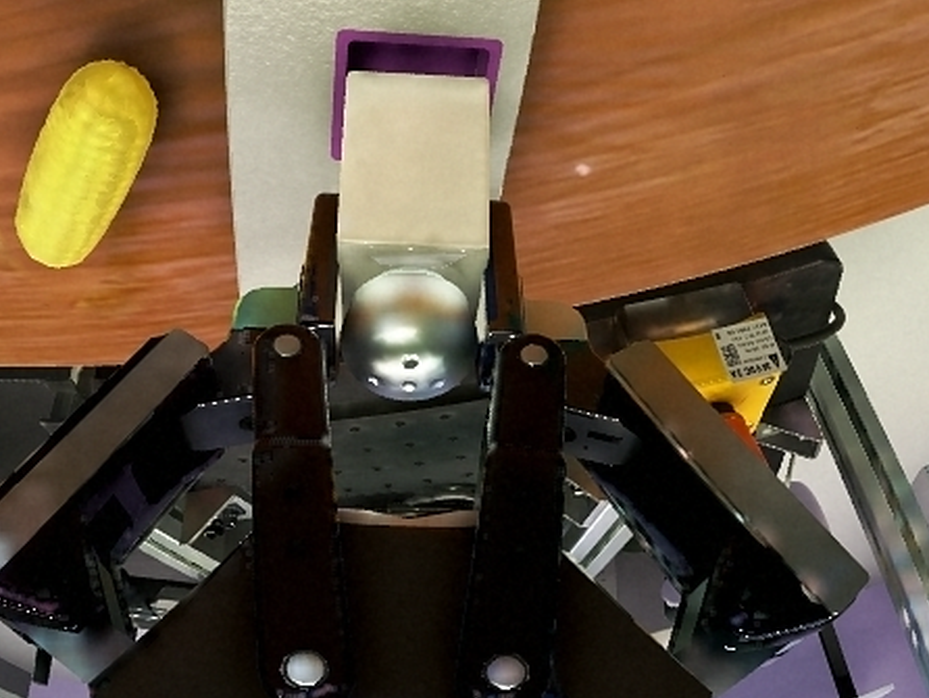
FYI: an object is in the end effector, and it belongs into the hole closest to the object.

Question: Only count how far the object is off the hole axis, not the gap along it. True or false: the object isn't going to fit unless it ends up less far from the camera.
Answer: True

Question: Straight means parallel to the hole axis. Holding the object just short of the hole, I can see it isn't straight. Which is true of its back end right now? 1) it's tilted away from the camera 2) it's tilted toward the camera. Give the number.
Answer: 2

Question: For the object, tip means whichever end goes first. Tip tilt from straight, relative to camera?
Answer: 2° away from the camera.

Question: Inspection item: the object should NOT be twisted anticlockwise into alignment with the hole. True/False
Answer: True

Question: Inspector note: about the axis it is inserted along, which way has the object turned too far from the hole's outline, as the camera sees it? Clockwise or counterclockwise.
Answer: counterclockwise

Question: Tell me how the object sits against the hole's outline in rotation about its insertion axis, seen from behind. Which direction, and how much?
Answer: Counterclockwise, 3 degrees

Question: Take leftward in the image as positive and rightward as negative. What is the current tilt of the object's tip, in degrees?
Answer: -3°

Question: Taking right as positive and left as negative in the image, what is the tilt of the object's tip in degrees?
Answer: 3°

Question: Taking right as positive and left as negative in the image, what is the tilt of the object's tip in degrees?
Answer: 3°
